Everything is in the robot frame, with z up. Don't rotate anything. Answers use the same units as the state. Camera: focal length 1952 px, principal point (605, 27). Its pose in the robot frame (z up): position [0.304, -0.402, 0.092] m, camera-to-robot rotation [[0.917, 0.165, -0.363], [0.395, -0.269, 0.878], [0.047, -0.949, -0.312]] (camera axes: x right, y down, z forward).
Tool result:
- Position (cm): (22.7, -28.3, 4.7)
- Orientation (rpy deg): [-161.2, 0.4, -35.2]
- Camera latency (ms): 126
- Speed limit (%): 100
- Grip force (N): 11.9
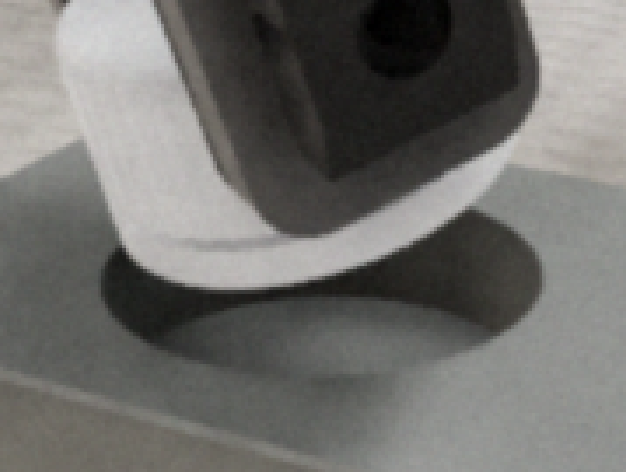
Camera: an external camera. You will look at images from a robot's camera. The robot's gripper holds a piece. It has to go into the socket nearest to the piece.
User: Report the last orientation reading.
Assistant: [-161.2, 0.4, -35.2]

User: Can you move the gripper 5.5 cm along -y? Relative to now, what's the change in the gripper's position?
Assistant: (0.0, -5.5, 0.0)

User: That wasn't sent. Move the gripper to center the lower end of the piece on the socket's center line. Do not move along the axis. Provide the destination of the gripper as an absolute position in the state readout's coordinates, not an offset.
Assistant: (22.7, -28.3, 4.7)
